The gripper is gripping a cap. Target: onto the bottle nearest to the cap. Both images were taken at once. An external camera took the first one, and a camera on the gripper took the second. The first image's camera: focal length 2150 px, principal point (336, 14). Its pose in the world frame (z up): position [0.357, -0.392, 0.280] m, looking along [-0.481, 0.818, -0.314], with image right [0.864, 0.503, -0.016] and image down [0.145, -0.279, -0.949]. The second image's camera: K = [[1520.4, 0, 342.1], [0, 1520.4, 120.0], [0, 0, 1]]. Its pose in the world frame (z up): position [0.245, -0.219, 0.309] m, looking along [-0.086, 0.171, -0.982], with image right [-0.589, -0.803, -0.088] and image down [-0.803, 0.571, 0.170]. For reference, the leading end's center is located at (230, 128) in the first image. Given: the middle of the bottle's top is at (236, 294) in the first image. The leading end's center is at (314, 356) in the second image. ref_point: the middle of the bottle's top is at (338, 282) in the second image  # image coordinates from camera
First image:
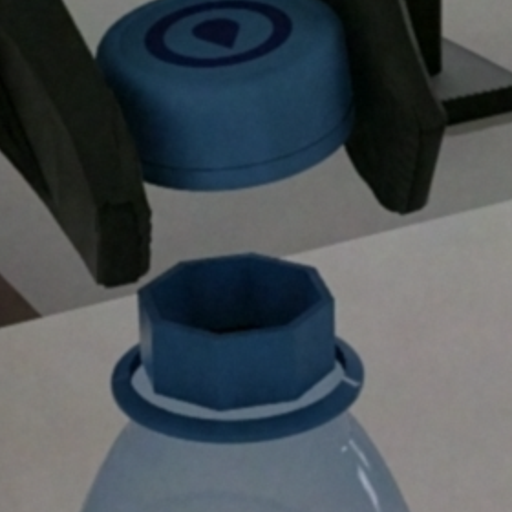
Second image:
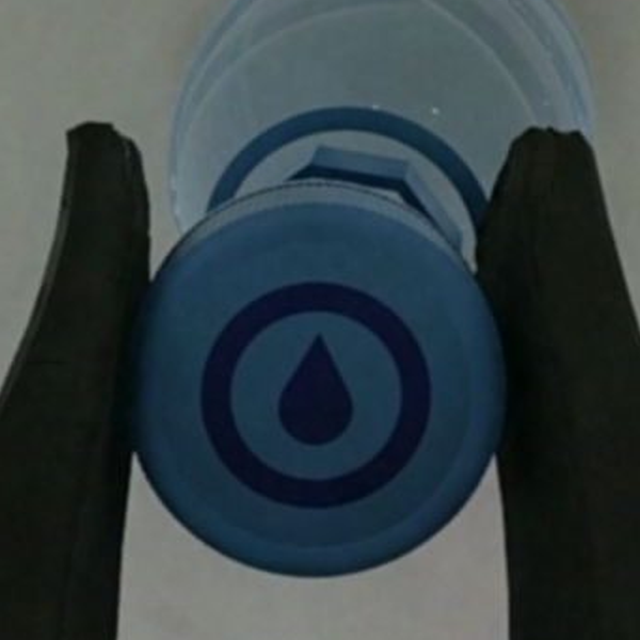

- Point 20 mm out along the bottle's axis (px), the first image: (231, 149)

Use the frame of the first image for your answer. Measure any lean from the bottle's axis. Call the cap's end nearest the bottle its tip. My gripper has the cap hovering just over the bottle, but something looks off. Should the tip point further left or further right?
Further left.

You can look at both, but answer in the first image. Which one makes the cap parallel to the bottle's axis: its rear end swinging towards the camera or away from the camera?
Away

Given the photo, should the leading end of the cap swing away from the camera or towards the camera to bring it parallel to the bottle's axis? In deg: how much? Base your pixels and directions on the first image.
Towards, 7°
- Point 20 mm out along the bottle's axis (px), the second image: (317, 344)
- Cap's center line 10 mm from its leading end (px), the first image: (221, 57)
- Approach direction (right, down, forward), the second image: [0.09, -0.17, 0.98]

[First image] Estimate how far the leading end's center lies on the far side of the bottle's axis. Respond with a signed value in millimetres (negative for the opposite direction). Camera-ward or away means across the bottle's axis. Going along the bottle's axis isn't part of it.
0
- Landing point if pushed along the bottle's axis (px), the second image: (337, 285)
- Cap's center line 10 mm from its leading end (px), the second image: (315, 385)
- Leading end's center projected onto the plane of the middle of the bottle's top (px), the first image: (235, 293)
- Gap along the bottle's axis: 23 mm

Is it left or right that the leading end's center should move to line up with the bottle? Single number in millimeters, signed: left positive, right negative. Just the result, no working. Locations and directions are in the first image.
0

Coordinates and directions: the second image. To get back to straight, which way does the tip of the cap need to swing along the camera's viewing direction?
Toward the camera
